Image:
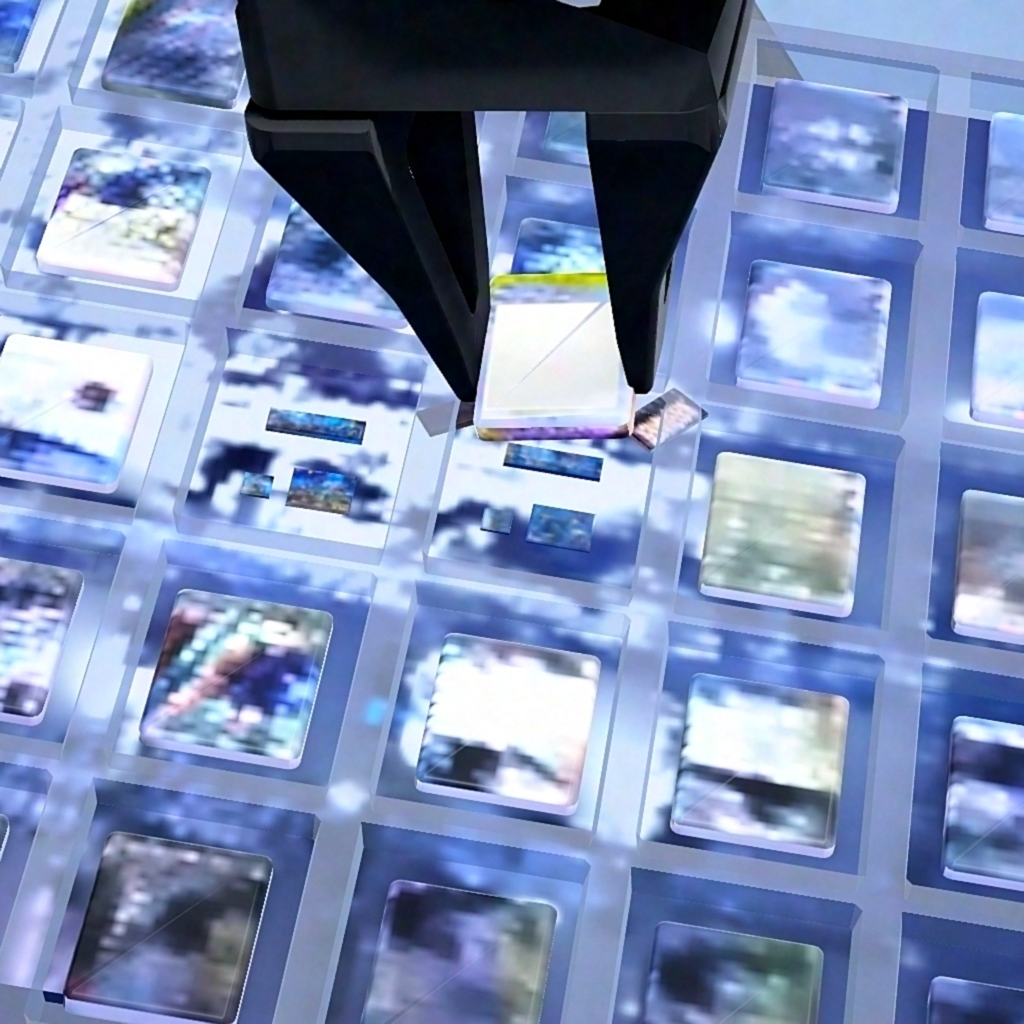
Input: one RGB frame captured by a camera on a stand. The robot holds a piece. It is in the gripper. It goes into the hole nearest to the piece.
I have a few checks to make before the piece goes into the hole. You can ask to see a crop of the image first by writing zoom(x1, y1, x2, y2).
zoom(310, 310, 780, 780)
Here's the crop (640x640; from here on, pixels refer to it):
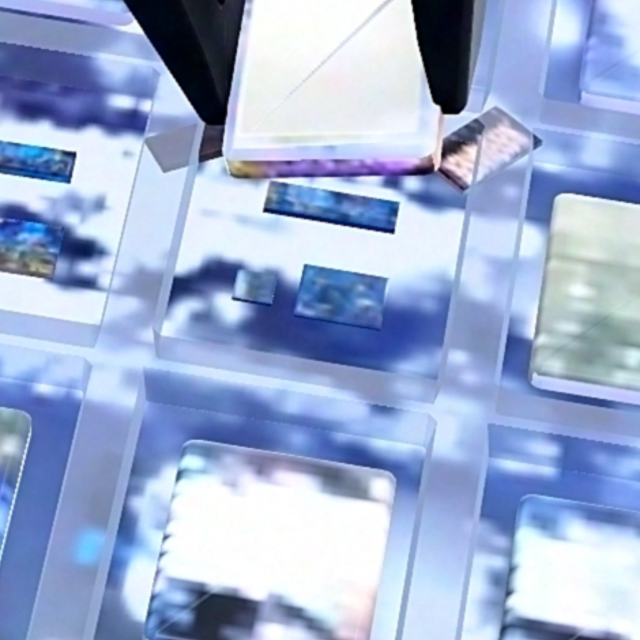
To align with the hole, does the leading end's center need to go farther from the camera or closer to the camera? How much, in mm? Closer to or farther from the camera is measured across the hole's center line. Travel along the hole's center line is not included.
5.0 mm closer
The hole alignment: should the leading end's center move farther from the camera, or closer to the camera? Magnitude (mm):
5.0 mm closer
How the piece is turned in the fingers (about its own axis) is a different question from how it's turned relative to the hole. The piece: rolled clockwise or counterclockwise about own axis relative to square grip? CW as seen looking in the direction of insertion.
Counterclockwise
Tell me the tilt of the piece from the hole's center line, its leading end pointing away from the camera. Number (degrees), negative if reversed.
9
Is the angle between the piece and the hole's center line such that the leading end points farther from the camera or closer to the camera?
Farther
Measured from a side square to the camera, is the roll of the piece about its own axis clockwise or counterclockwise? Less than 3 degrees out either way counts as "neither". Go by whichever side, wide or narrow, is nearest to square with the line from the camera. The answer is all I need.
Clockwise
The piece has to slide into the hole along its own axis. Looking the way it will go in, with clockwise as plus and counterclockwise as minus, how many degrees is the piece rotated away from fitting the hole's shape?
-3°
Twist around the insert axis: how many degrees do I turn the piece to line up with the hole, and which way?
3°, clockwise
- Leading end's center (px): (343, 74)
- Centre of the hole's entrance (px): (322, 224)
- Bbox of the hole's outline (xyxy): [149, 74, 486, 382]
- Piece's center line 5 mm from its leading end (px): (338, 50)
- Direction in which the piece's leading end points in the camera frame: [0.15, 0.57, 0.81]
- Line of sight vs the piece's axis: 38 degrees
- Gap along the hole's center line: 21.6 mm
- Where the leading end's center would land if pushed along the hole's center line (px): (328, 196)
